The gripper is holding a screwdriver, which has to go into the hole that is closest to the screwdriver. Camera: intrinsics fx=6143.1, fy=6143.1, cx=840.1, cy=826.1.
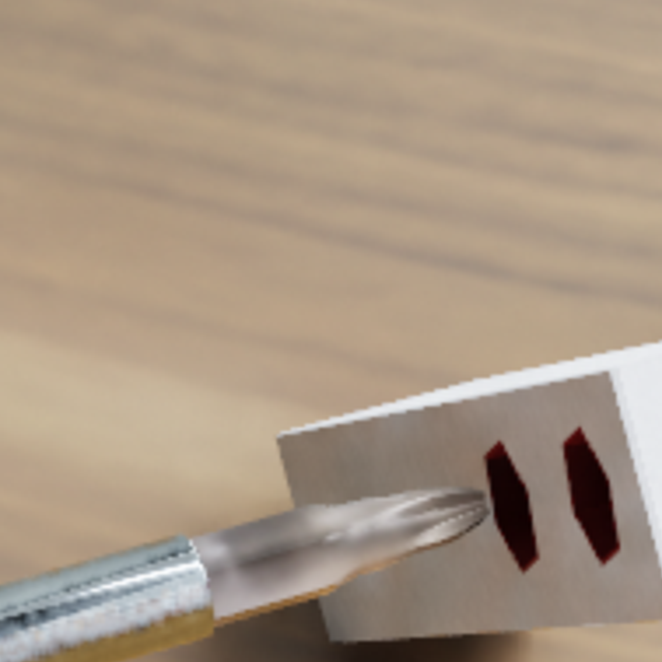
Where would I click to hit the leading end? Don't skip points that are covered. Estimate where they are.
[483, 502]
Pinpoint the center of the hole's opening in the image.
[511, 507]
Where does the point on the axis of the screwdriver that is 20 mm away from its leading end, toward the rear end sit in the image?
[248, 569]
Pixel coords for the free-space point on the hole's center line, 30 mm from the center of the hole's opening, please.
[158, 604]
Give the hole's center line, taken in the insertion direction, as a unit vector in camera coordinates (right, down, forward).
[0.91, -0.27, 0.32]
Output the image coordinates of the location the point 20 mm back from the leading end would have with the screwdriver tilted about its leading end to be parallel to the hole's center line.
[246, 567]
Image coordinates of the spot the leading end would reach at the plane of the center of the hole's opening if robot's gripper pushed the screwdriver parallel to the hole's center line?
[526, 490]
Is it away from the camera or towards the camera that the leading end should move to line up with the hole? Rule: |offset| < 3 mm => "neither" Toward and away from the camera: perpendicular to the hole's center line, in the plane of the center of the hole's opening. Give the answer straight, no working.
Away
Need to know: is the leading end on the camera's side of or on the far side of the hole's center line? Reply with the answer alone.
Camera's side
